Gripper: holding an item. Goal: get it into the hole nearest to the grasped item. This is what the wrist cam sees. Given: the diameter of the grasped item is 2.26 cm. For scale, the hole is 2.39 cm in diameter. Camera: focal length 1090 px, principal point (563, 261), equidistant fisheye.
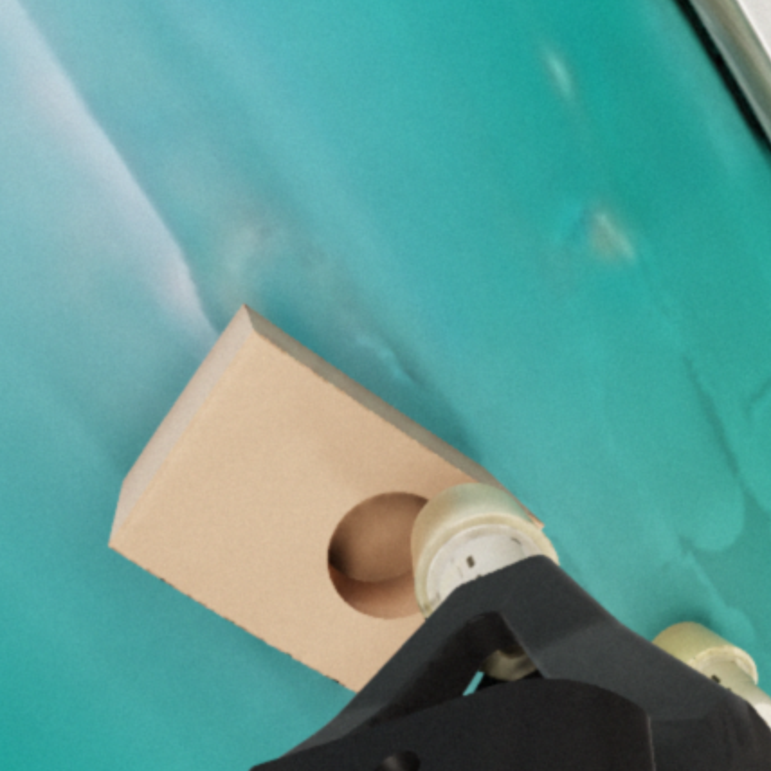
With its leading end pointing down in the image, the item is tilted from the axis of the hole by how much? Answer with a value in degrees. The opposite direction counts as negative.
-2
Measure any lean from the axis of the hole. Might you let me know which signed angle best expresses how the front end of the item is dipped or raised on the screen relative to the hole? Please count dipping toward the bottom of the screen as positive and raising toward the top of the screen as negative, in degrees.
-2°
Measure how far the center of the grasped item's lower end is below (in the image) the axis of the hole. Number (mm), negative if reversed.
-5.8
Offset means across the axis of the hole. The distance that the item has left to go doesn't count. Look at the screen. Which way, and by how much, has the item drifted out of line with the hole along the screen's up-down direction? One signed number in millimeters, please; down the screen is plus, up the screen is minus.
-5.8 mm
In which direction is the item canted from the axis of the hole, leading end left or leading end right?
Right
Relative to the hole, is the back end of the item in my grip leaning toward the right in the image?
No
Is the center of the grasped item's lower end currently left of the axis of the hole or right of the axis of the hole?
Right
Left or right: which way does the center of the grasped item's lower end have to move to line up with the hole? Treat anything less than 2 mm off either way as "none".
Left
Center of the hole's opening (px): (393, 556)
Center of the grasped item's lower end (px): (469, 538)
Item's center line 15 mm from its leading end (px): (483, 571)
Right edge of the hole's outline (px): (460, 551)
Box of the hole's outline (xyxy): [327, 492, 459, 619]
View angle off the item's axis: 22 degrees
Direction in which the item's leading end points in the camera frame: [-0.23, -0.11, 0.97]
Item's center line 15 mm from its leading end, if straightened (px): (492, 567)
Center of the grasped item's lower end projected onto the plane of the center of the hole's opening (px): (454, 520)
